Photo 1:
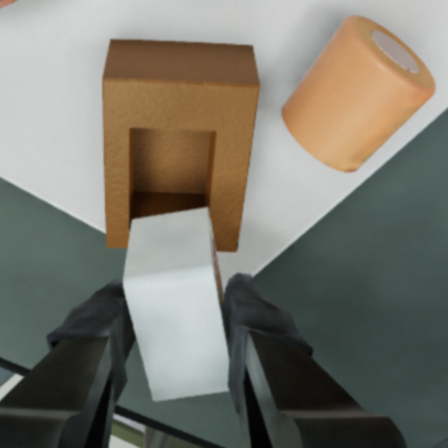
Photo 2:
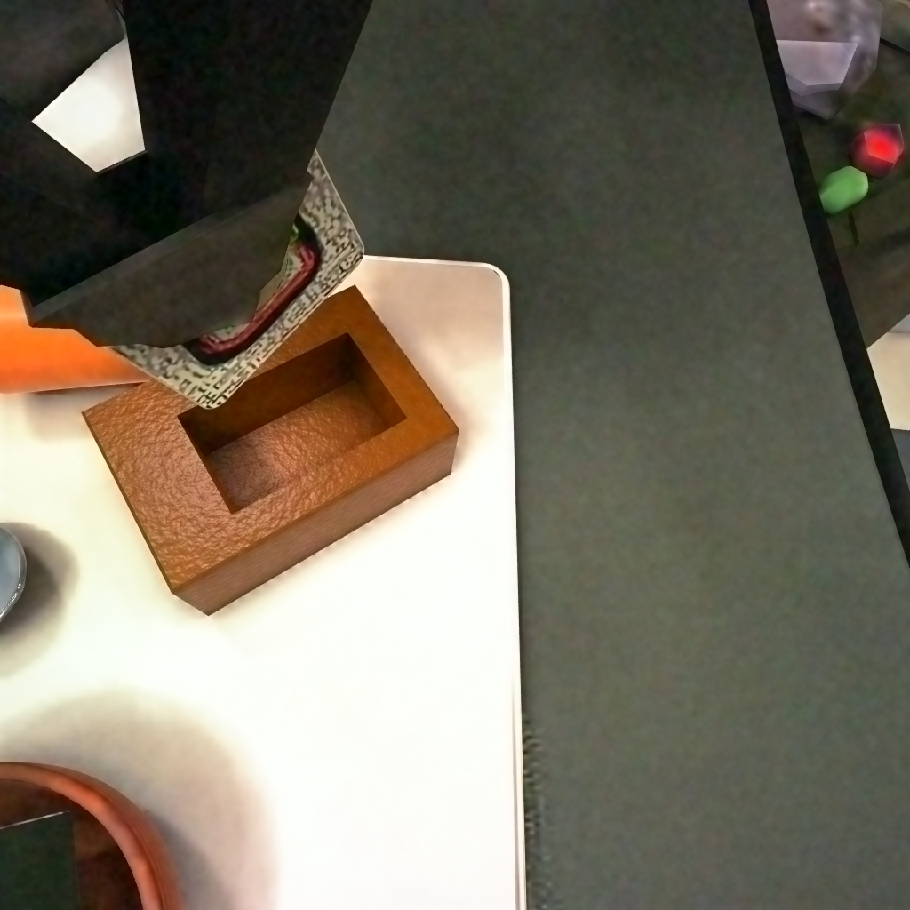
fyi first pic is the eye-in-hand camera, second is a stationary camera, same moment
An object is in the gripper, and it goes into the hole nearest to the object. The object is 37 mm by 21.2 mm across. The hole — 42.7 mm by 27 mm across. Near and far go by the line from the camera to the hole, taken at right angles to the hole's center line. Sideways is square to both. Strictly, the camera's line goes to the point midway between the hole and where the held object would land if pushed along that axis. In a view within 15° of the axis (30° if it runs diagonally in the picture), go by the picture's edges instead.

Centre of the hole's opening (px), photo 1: (170, 183)
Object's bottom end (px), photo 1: (181, 267)
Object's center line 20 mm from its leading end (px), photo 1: (181, 304)
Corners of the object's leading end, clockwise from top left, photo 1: (132, 216), (208, 204), (227, 314), (157, 324)
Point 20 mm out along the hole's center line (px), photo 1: (169, 224)
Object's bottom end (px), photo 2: (252, 297)
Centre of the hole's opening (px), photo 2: (293, 417)
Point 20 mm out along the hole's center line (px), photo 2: (278, 370)
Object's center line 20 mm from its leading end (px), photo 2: (188, 229)
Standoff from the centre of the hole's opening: 37.9 mm
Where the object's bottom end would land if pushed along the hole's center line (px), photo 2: (287, 403)
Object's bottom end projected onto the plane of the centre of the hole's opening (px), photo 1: (181, 185)
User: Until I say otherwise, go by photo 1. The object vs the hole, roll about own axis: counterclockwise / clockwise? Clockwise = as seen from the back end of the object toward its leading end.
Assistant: Counterclockwise
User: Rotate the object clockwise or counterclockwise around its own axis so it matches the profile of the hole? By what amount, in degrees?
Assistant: 13° clockwise
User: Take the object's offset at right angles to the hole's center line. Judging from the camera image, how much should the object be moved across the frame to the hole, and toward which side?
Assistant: 3.8 mm toward the left
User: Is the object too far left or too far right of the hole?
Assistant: right
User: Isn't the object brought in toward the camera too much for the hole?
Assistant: No
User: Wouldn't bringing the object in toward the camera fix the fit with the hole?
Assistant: Yes
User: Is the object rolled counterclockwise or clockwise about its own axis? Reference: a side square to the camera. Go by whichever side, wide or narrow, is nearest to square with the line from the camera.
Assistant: Counterclockwise
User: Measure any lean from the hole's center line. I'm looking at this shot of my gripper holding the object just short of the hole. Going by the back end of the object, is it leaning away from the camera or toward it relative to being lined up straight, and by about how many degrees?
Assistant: Toward the camera, 16°
